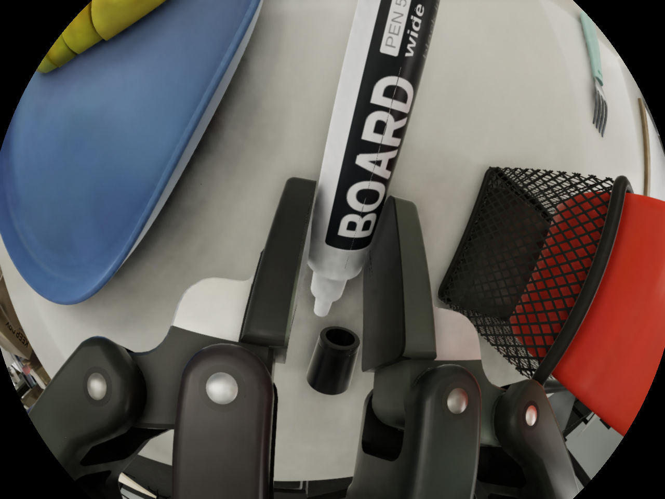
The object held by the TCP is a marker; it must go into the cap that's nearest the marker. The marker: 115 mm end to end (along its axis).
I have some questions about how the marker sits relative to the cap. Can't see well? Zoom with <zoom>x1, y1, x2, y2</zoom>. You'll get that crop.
<zoom>240, 230, 400, 390</zoom>
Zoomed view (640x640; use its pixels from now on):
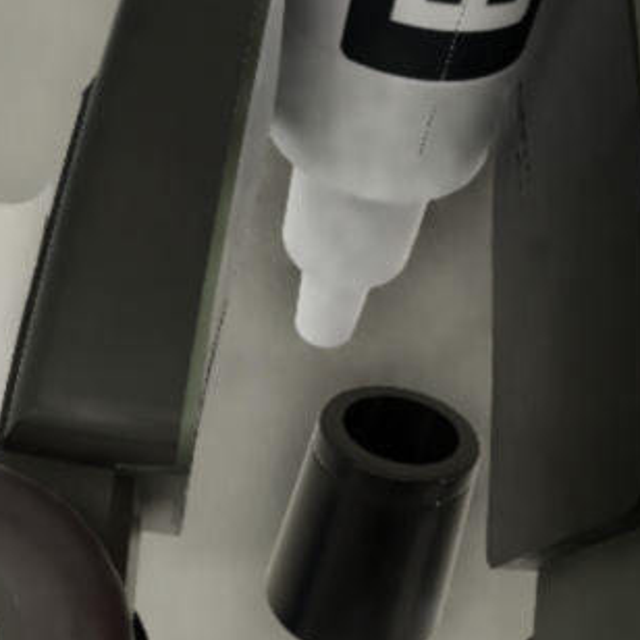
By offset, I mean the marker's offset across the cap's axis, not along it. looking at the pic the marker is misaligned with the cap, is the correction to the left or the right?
to the right
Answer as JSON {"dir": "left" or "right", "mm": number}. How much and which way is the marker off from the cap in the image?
{"dir": "left", "mm": 9.1}
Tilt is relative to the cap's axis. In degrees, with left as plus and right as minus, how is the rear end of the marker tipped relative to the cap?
-3°
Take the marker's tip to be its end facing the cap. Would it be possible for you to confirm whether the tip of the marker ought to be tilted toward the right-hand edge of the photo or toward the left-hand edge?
It ought to be tilted toward the right-hand edge.
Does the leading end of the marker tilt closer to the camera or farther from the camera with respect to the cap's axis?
Farther
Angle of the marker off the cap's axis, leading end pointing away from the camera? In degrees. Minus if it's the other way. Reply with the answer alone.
22
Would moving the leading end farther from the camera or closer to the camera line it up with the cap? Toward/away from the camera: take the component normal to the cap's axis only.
Closer
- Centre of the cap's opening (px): x=401, y=428
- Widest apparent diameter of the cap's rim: 119 px
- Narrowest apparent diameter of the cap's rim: 64 px
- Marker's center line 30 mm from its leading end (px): x=392, y=62
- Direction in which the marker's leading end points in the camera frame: [-0.19, 0.79, 0.58]
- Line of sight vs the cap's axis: 57°
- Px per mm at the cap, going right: 10.8
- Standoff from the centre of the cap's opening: 7.6 mm
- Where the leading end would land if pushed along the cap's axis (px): x=307, y=399
